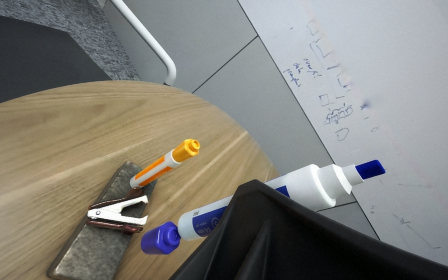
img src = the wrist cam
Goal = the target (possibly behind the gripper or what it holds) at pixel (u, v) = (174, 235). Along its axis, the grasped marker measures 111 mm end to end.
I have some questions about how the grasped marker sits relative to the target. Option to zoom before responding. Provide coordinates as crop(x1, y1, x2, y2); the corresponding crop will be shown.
crop(150, 180, 250, 280)
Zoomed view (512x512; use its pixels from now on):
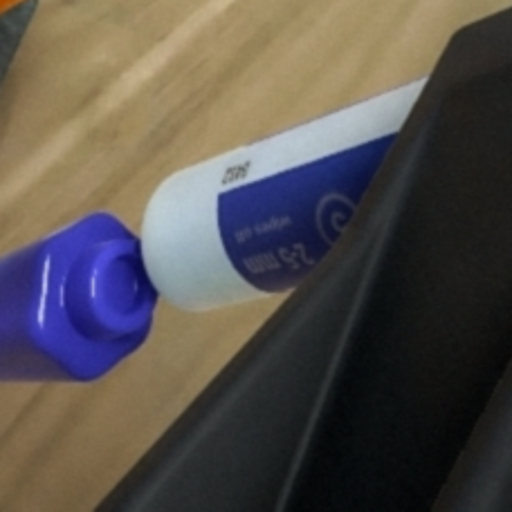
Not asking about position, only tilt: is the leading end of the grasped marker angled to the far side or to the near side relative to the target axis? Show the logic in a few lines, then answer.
Leading end at [196, 237]
30 mm back along its center line: [350, 189]
If it were straight, that would be at [361, 187]
The difference has a component of 10.5 px to the near side
At about 5.64 px/mm, that's 10.5 / 5.64 = 1.9 mm
Its rear end leans asin(1.9 / 30) = 4° that way, so its leading end points to the far side
Answer: far side
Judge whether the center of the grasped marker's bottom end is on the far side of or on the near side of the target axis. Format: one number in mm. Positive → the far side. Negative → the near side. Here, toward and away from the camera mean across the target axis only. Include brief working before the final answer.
Leading end at [196, 237], target at [127, 283]
Gap along the axis ≈ 3.6 mm
Pushed straight on, it lands at [179, 242]
Its miss has a component of 57.7 px to the far side
Scale that way ≈ 6.41 px/mm
Offset = 57.7 / 6.41 = 9.0 mm
Answer: +9.0
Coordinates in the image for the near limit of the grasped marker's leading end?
[140, 253]
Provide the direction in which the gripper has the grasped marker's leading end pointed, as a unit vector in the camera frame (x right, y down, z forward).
[-0.71, 0.45, 0.54]
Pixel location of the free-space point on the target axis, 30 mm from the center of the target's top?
[292, 236]
